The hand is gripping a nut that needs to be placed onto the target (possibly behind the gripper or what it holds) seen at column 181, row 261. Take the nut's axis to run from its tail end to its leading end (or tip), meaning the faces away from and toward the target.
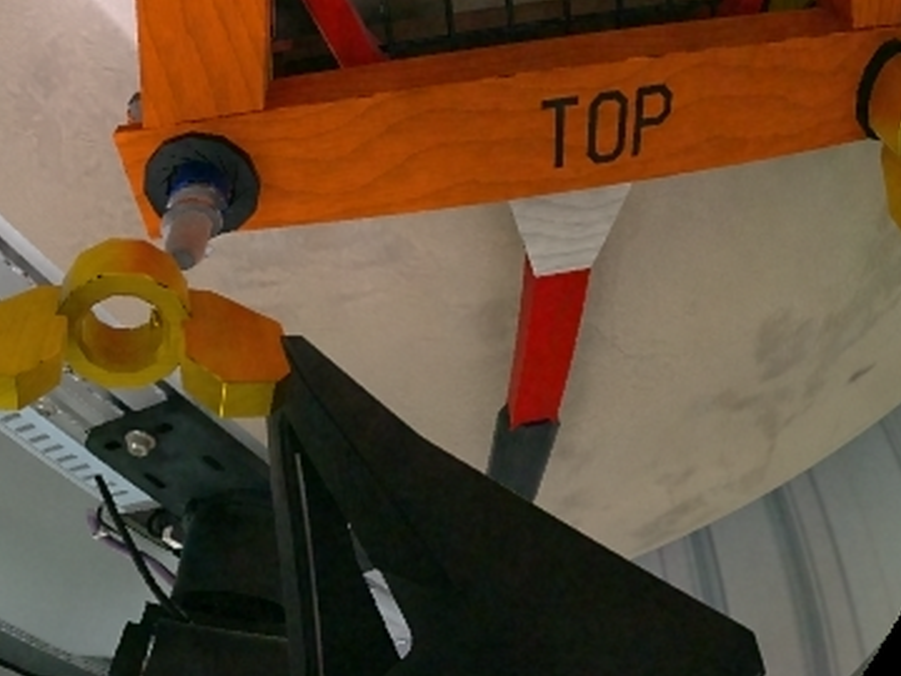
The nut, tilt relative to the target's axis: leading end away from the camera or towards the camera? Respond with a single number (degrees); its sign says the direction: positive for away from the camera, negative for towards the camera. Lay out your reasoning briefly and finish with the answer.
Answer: If it were straight, the nut would be seen about 46° from end-on
It's seen about 28° from end-on
Its tail end leans 46 - 28 = 18° towards the camera, so its leading end points away from the camera
Final answer: 18

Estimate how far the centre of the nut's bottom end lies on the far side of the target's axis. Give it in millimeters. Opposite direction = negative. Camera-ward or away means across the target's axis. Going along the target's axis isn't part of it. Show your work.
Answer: Leading end at [125, 293], target at [181, 261]
Gap along the axis ≈ 10.5 mm
Pushed straight on, it lands at [138, 256]
Its miss has a component of 9.2 px away from the camera
Scale that way ≈ 3.88 px/mm
Offset = 9.2 / 3.88 = 2.4 mm
Final answer: 2.4

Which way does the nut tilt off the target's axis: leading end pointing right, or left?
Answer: Left

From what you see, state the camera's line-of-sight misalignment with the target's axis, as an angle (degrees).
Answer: 42

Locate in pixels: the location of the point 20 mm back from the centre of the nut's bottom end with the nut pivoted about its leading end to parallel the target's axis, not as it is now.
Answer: [92, 378]
